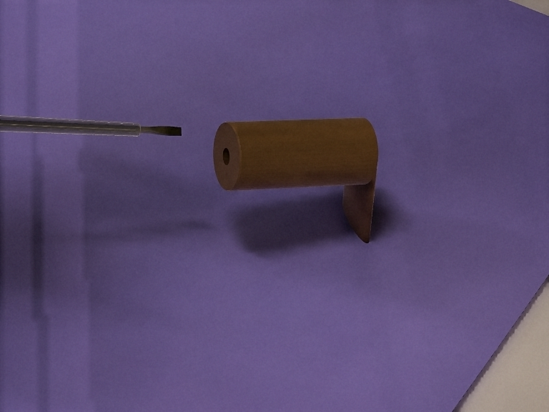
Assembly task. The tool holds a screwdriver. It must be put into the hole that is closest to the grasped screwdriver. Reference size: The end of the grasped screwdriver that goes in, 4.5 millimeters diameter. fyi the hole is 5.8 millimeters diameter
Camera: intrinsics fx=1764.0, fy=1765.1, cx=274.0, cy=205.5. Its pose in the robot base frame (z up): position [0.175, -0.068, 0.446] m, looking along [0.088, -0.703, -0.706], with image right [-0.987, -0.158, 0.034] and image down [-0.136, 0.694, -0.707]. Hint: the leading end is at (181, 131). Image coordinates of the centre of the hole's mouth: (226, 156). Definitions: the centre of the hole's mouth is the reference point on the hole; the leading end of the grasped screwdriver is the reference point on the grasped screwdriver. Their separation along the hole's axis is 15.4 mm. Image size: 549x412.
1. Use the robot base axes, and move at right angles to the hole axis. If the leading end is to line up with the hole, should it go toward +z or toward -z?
-z
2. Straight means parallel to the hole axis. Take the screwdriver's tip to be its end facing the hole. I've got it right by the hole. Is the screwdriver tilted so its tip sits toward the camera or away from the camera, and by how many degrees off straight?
Tip toward the camera, 2°
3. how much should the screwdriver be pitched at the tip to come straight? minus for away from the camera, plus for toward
-2°
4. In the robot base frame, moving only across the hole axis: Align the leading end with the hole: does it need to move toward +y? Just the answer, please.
Yes
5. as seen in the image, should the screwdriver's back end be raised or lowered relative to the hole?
it should be lowered.
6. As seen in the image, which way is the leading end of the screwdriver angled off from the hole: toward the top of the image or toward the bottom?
bottom
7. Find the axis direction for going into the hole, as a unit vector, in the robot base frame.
[-0.85, -0.47, -0.23]
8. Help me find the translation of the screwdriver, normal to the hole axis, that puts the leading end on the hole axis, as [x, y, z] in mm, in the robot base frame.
[-1.6, 5.9, -6.1]
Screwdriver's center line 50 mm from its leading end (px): (30, 124)
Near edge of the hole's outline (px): (229, 156)
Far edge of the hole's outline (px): (222, 156)
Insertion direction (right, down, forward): [0.91, -0.05, 0.41]
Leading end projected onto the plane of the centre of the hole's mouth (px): (224, 130)
